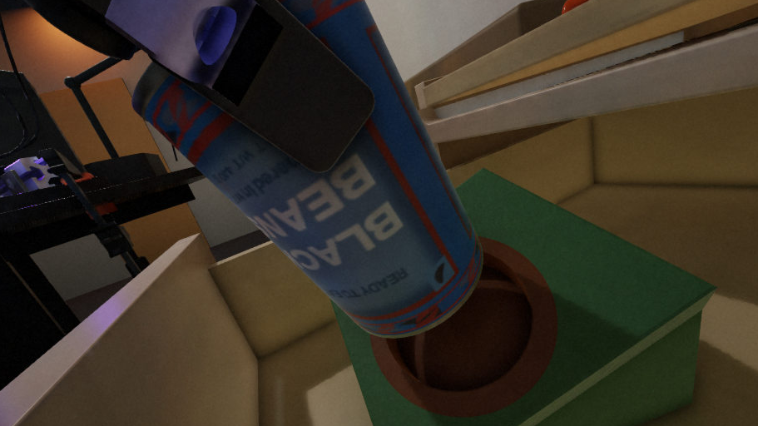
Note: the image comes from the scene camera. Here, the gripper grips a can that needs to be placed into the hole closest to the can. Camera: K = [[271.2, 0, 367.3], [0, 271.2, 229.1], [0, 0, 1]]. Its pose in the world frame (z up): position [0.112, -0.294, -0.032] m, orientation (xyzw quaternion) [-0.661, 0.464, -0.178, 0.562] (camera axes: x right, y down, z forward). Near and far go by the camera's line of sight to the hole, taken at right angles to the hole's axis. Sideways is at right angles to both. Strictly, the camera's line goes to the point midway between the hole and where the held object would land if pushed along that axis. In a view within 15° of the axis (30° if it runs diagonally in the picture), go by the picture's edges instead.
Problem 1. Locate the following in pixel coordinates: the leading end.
(409, 270)
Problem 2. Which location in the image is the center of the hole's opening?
(447, 308)
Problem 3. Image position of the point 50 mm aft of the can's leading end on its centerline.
(355, 195)
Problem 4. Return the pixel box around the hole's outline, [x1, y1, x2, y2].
[383, 248, 532, 391]
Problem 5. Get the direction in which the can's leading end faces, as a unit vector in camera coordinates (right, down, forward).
[0.53, 0.70, 0.48]
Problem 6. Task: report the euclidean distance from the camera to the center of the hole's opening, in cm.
15.1 cm
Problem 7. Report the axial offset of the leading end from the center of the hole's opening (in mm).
22.5 mm
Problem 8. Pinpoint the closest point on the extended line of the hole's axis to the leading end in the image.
(432, 288)
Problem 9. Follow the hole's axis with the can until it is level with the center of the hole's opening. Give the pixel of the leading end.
(424, 290)
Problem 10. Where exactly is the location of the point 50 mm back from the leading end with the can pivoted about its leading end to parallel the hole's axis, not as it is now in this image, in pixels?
(358, 206)
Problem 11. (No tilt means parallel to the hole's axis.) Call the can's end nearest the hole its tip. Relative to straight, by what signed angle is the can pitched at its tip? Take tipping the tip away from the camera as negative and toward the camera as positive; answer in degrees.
+10°
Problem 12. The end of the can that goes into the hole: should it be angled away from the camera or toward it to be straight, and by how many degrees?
Away from the camera, 10°
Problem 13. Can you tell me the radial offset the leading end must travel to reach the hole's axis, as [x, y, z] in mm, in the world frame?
[-7.9, -14.5, -4.3]
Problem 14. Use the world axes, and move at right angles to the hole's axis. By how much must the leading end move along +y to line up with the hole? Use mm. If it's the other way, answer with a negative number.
-14.5
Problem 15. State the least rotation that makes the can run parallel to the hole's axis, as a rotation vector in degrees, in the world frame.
[5, -9, 3]
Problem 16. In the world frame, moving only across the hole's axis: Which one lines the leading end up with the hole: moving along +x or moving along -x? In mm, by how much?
-x, 7.9 mm
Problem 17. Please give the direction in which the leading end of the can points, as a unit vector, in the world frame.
[0.34, -0.10, -0.93]
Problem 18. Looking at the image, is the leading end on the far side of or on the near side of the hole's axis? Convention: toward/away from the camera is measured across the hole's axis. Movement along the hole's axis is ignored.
Far side
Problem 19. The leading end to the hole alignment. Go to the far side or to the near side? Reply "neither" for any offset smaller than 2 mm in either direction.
Near side
